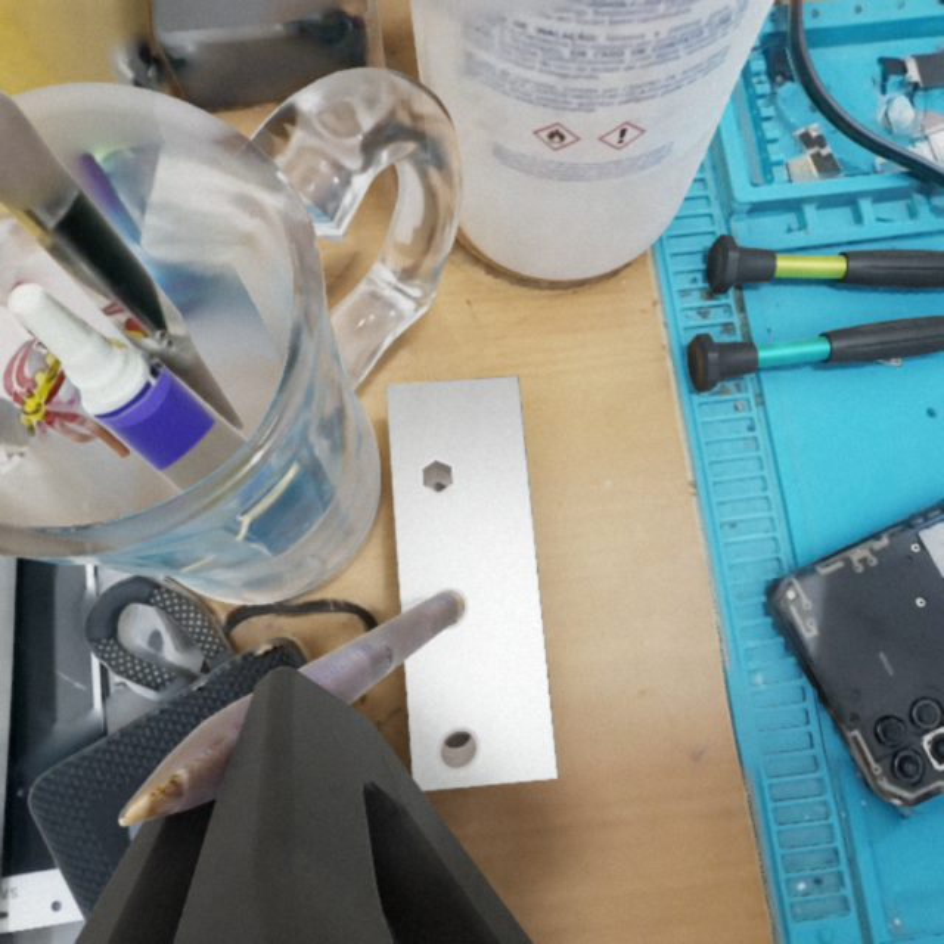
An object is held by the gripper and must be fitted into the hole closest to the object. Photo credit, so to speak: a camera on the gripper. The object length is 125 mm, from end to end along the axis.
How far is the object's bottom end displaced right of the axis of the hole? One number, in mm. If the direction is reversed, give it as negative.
0
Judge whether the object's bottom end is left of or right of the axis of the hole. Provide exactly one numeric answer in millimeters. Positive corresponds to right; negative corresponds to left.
0
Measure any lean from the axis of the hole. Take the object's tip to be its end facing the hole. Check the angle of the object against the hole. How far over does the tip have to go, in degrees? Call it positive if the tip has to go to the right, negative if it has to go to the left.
-10.8°
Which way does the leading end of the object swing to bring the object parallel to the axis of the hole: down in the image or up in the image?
down
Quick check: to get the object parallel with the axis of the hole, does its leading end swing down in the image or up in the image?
down
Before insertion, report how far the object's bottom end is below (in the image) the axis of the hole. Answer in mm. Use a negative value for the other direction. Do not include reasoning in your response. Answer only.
0
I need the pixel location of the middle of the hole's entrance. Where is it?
(447, 608)
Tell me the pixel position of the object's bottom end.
(448, 606)
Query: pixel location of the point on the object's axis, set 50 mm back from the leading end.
(391, 644)
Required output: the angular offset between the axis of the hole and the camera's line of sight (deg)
1.1°
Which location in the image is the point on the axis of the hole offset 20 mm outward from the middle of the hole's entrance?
(448, 607)
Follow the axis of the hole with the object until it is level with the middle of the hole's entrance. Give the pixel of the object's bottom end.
(448, 608)
